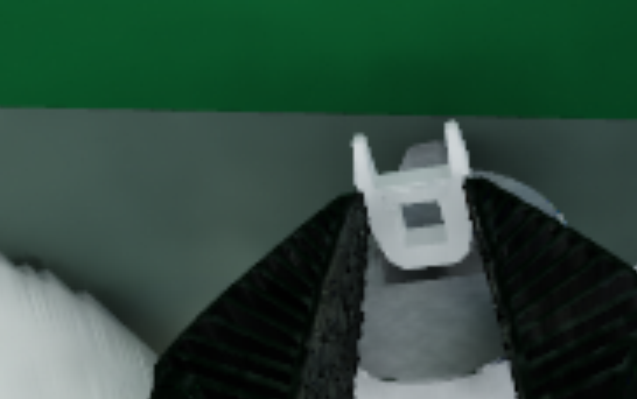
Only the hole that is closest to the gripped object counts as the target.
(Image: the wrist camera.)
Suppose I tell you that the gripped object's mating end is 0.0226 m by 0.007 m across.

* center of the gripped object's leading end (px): [431, 257]
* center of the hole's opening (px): [432, 260]
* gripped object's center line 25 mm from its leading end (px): [408, 156]
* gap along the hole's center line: 2.3 mm
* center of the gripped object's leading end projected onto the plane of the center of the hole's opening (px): [433, 265]

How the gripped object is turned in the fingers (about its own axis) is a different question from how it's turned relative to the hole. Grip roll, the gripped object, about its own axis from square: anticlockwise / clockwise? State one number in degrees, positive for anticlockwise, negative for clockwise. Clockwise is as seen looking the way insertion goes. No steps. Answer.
0

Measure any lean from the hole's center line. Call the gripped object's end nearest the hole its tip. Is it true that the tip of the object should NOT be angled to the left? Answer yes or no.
yes

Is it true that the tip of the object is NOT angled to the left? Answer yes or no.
no

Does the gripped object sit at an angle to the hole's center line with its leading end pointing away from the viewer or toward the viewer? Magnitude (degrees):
toward, 9°

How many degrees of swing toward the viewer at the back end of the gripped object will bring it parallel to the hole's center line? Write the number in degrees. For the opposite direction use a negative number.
9

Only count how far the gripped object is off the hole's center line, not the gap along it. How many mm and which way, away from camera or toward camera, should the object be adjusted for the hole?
1.6 mm away from the camera.

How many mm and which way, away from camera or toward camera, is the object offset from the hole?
1.6 mm toward the camera.
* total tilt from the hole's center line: 9°
